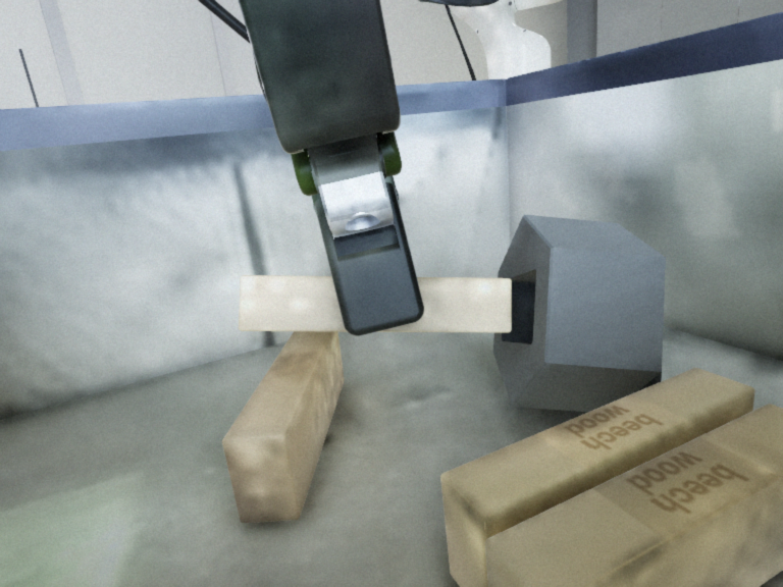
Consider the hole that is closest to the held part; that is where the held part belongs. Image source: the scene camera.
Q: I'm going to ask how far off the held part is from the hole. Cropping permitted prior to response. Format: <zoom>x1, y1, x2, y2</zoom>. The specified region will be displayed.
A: <zoom>160, 127, 620, 587</zoom>
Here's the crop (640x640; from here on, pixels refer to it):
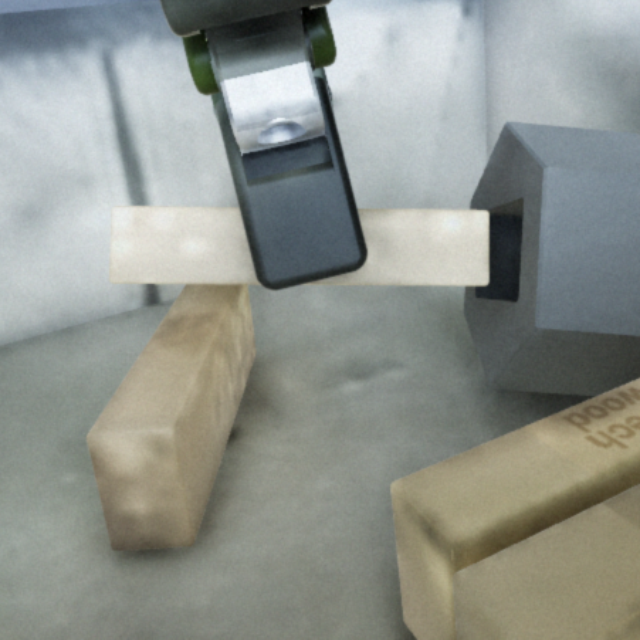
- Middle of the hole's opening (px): (497, 252)
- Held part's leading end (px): (473, 248)
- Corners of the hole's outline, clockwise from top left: (479, 212), (524, 196), (518, 302), (474, 298)
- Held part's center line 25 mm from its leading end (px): (358, 246)
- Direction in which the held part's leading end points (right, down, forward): [1.00, 0.02, 0.04]
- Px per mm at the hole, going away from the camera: 1.4
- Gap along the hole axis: 5.3 mm
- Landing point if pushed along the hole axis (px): (497, 250)
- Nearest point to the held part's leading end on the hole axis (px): (472, 250)
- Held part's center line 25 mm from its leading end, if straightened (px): (358, 239)

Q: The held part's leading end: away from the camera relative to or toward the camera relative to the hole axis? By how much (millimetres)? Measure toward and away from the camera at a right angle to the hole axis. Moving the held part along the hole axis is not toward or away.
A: Toward, 0.3 mm

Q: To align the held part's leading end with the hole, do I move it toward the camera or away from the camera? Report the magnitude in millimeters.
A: Away, 0.3 mm

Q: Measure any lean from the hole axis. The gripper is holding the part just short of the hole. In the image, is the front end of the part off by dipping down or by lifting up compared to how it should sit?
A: up
